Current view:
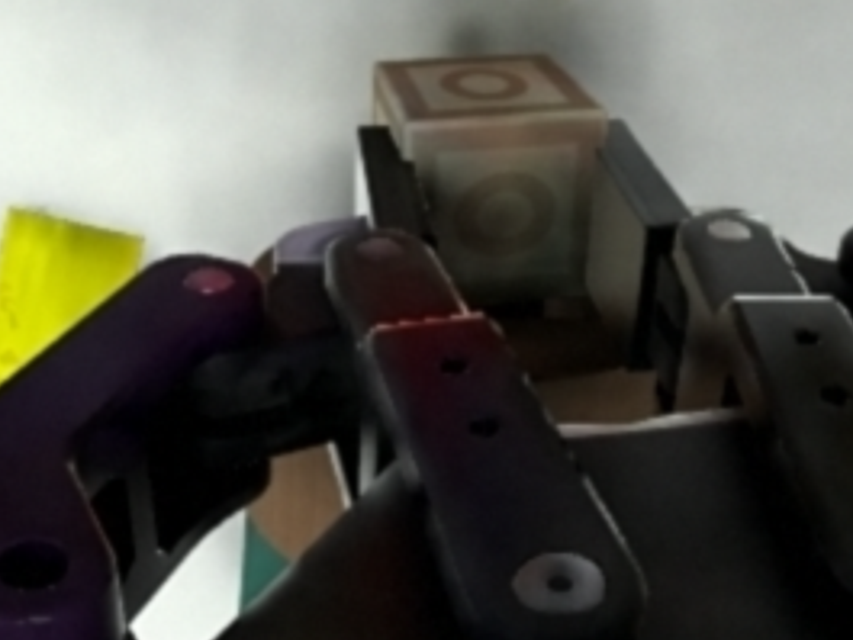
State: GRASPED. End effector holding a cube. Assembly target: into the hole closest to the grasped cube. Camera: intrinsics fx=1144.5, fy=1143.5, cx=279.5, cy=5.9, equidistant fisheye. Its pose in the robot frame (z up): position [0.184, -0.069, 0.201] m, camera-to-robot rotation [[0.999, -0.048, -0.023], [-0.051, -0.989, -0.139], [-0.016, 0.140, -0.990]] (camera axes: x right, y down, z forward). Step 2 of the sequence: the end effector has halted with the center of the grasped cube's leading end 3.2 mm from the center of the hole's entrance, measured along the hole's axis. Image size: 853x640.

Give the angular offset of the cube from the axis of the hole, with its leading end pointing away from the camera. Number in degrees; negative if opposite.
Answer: 6.8

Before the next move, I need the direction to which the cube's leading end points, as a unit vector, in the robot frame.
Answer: [-0.03, -0.99, -0.11]

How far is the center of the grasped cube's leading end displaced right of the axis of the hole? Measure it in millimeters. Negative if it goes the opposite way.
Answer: 0.5

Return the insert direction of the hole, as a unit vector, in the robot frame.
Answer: [-0.08, -1.00, 0.00]

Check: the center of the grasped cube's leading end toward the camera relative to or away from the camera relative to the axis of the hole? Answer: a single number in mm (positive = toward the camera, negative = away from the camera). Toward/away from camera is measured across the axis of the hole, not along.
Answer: 0.2

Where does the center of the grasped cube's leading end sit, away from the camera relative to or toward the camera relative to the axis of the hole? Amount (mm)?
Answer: toward, 0.2 mm

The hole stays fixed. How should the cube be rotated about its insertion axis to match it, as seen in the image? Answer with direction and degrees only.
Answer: clockwise 7.0 degrees

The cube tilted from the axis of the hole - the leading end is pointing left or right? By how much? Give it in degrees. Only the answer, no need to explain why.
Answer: right, 1.5 degrees

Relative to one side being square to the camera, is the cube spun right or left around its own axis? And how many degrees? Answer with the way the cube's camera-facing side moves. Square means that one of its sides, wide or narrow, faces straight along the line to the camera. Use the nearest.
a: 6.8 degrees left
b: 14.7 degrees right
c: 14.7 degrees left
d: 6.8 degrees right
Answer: b

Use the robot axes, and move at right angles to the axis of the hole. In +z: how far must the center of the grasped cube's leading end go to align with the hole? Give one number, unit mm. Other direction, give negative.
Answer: -0.3

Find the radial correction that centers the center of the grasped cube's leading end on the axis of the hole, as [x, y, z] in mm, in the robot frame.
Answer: [-0.5, 0.0, -0.3]
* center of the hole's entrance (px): (472, 279)
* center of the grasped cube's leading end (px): (476, 261)
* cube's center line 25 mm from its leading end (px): (483, 110)
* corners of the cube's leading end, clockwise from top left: (370, 227), (540, 215), (595, 296), (401, 314)
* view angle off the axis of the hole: 68.7 degrees
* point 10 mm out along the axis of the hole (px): (476, 219)
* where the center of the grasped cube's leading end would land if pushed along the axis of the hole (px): (475, 280)
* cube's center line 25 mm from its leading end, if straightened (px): (487, 104)
